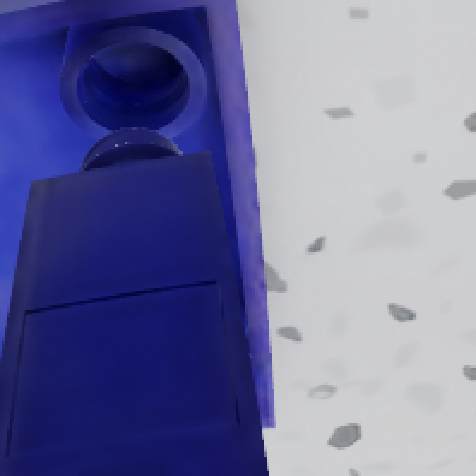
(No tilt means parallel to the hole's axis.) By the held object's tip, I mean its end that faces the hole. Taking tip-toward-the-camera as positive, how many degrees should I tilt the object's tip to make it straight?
8 degrees

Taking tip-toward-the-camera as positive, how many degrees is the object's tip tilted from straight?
-8 degrees

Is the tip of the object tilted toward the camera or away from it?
away

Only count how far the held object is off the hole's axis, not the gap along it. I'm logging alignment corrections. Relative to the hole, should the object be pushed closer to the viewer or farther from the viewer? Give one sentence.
It should be pushed closer to the viewer.
